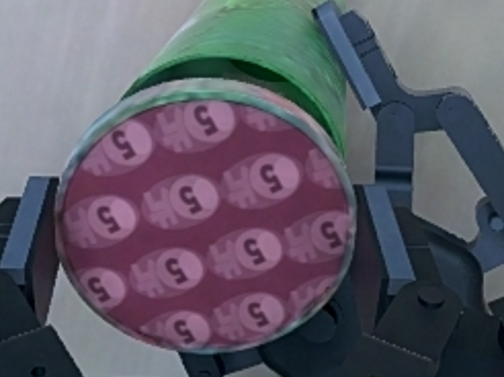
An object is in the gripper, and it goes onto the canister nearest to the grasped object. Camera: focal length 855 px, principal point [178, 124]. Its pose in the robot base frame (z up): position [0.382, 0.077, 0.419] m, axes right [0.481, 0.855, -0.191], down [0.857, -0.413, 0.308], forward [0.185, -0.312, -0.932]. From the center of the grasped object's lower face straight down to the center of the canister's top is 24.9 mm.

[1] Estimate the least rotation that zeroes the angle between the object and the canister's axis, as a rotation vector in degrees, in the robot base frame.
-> [6, -10, 0]
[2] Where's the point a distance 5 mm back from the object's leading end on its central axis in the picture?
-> [204, 225]
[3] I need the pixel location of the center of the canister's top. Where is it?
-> [219, 173]
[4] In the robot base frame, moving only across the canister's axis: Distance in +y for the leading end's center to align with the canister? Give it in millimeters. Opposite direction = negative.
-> 0.4
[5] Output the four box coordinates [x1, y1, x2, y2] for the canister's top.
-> [99, 52, 346, 285]
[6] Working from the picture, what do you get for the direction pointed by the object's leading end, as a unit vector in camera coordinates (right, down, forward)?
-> [0.02, -0.41, 0.91]
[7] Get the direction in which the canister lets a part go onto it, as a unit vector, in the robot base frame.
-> [0.00, 0.00, -1.00]
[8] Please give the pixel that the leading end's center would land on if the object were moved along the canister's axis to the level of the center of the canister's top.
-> [219, 177]
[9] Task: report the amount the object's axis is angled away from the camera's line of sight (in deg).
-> 30 deg
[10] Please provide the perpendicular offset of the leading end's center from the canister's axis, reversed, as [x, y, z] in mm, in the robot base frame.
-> [-0.8, 0.4, 0.0]
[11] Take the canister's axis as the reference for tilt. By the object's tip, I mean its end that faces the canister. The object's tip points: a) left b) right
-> a
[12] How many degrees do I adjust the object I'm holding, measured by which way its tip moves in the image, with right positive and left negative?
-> 11°
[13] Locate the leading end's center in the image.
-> [204, 214]
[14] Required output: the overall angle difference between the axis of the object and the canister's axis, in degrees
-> 11 deg
